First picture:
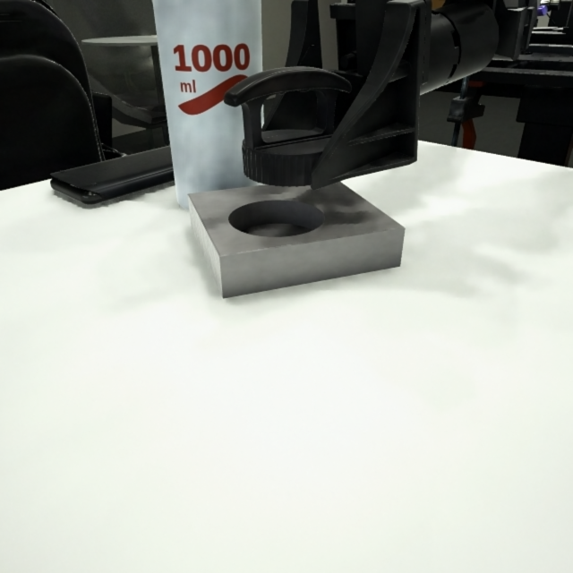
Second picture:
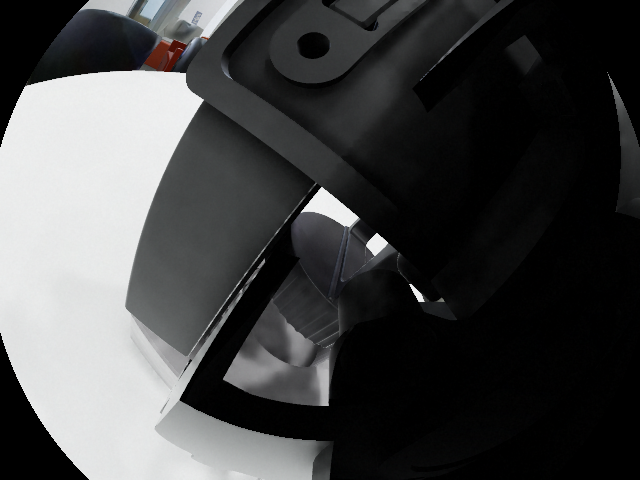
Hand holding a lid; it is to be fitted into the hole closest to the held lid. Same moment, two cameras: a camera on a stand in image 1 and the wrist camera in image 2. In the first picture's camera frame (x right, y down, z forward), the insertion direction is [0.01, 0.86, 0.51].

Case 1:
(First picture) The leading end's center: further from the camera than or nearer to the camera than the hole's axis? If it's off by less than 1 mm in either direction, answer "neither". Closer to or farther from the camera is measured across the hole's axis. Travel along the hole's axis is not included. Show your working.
The first picture: leading end at (290, 171), hole at (276, 216)
The second picture: leading end at (321, 289), hole at (294, 312)
Let g be the gap along the axis, d the offset away from the first picture's camera, and s the offset to the right in the first picture
s ≈ 10.6 mm
In the first picture it looks 32.9 mm out along the axis: 0.93 g + 0.38 d - 0.01 s = 32.9
In the second picture it looks -0.3 mm across the axis (down is positive): 0.98 d - 0.2 s = -0.3
Solving: g = 34.7 mm, d = 1.9 mm
Answer: Further
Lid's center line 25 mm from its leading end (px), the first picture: (290, 136)
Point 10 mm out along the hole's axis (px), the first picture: (276, 204)
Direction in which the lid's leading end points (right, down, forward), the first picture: [0.00, 0.86, 0.52]
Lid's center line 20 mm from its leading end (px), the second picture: (348, 266)
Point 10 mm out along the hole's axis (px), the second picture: (303, 304)
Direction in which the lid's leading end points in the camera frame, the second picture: [-0.62, 0.64, 0.44]
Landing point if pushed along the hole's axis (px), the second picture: (284, 319)
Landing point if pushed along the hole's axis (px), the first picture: (290, 215)
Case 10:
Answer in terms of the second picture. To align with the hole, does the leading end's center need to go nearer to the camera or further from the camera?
Further
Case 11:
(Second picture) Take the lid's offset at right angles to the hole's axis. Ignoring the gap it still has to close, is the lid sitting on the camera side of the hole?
Yes
